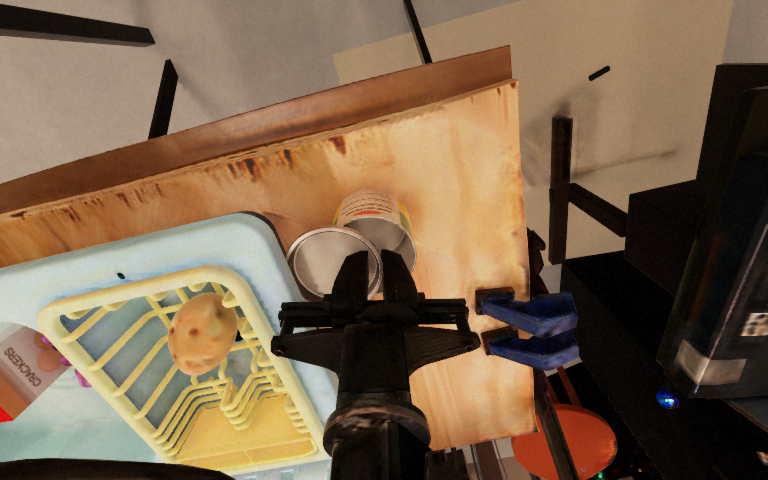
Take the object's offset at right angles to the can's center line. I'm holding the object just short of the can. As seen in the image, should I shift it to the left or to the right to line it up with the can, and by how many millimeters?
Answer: To the right, 22.6 mm

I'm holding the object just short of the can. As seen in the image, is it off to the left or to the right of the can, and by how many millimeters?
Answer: To the left, 22.6 mm

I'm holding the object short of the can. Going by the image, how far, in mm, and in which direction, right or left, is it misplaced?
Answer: 22.6 mm, left

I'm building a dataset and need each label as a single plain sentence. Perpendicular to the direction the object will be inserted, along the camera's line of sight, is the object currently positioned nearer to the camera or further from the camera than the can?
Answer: It is positioned further from the camera.

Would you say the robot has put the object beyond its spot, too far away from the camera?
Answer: Yes

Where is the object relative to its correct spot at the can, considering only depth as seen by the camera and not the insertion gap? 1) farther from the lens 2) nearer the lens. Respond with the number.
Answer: 1
